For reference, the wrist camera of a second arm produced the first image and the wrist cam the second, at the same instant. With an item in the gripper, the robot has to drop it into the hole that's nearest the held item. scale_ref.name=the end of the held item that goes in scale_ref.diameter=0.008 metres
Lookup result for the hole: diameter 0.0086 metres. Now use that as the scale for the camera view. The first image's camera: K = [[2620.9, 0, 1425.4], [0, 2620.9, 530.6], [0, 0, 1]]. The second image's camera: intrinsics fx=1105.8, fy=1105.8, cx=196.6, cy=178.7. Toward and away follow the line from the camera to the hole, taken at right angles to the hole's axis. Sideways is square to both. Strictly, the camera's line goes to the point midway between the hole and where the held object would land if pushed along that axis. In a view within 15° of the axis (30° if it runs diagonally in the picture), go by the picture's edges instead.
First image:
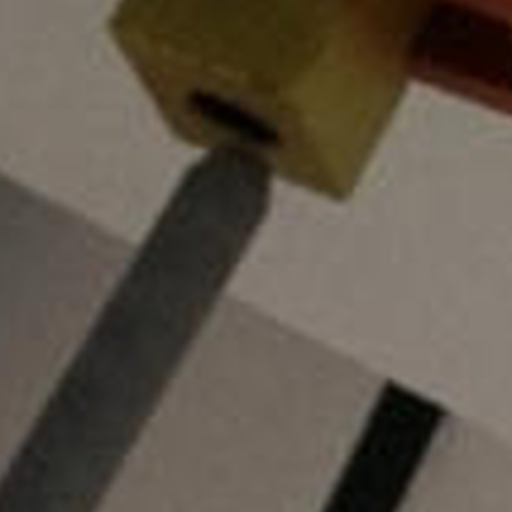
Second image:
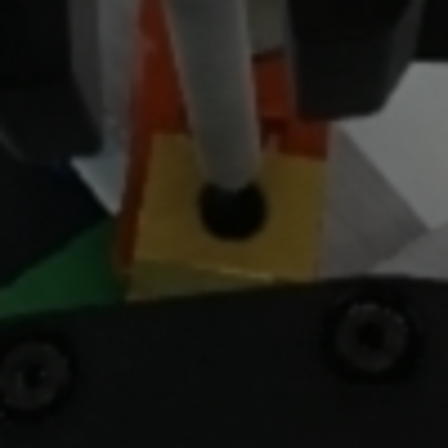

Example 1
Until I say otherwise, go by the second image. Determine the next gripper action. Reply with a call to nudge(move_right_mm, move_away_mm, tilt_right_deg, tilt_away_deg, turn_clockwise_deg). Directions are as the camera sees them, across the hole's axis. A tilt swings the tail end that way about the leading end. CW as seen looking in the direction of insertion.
nudge(1.5, -3.2, 12, 0, 0)
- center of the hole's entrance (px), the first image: (230, 119)
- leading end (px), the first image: (246, 159)
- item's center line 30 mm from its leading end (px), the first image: (96, 413)
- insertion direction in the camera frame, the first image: [0.30, -0.89, 0.34]
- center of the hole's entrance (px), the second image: (232, 207)
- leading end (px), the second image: (232, 173)
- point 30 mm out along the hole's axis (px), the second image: (267, 113)
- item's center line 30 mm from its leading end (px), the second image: (211, 50)
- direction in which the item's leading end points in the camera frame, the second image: [0.10, 0.43, 0.89]
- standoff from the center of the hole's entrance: 3.5 mm
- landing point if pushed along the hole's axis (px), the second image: (229, 182)
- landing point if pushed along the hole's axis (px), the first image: (263, 127)
